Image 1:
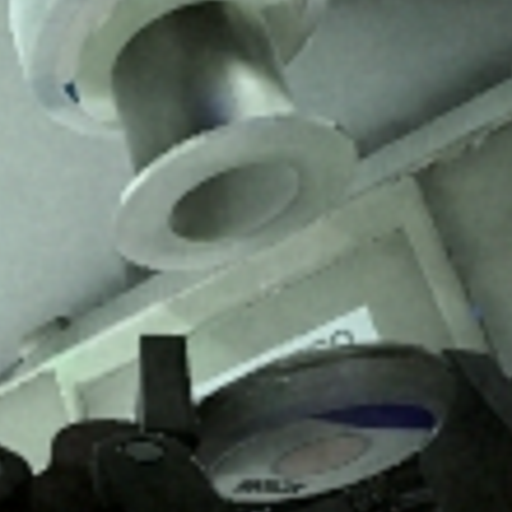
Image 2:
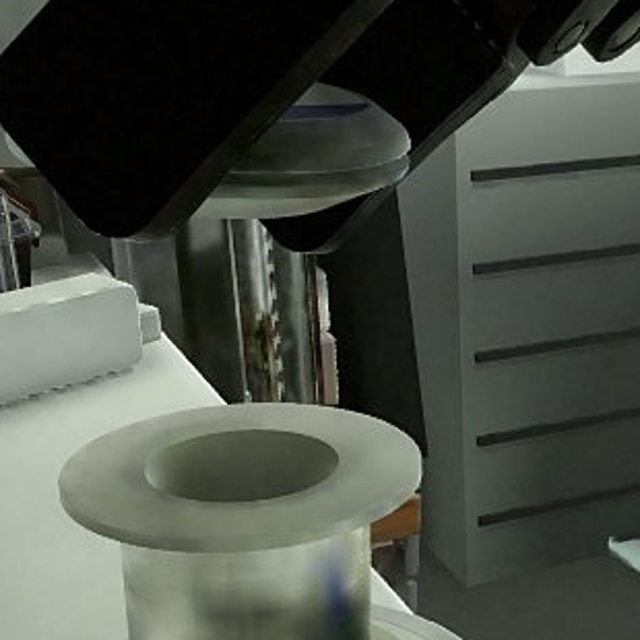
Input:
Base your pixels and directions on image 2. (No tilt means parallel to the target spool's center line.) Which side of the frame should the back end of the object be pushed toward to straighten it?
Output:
Left

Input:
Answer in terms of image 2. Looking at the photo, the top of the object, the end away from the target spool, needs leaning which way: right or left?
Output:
left

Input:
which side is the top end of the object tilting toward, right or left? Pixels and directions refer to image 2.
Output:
right
